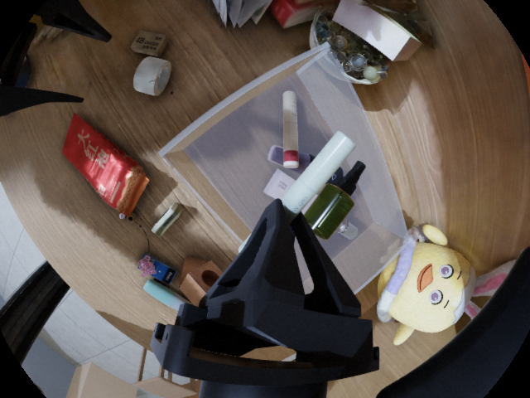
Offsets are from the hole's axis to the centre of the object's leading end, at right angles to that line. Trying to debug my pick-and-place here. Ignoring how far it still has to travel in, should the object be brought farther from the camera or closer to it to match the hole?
Farther
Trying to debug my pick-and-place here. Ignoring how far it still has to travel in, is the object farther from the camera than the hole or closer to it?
Closer
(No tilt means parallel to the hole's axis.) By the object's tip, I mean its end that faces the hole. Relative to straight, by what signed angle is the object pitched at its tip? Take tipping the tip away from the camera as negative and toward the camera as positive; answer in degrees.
-5°
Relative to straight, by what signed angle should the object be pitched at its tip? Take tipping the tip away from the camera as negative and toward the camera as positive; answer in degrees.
+5°
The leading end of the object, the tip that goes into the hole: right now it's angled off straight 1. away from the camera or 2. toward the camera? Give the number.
1
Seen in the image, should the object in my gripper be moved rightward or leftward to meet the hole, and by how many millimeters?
Leftward, 11.2 mm
